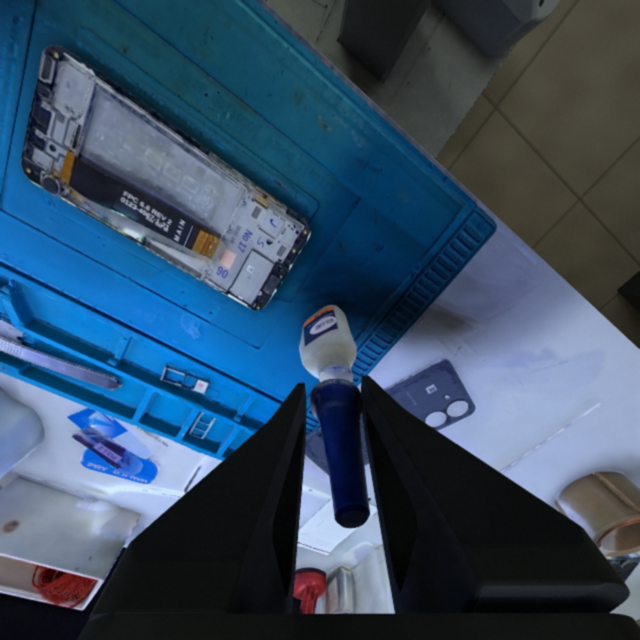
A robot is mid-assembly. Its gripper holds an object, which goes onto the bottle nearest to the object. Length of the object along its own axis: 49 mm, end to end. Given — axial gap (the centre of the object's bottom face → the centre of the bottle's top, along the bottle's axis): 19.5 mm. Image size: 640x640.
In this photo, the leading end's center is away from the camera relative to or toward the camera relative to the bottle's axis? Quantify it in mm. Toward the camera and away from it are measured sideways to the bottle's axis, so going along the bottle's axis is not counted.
Toward, 4.6 mm
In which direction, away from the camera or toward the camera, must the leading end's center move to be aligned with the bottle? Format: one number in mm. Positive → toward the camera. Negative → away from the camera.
-4.6
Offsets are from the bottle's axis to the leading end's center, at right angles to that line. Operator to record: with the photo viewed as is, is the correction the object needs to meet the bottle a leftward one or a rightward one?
Rightward
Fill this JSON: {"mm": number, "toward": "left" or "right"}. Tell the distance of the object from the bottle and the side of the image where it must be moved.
{"mm": 1.6, "toward": "right"}
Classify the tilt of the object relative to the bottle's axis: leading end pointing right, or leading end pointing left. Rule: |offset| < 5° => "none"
none
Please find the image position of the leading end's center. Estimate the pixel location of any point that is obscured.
(335, 397)
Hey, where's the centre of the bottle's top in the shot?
(336, 378)
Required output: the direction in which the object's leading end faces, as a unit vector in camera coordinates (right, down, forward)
[-0.05, -0.40, 0.91]
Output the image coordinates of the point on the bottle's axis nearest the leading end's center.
(339, 404)
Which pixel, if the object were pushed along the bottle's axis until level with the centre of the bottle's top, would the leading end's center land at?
(332, 371)
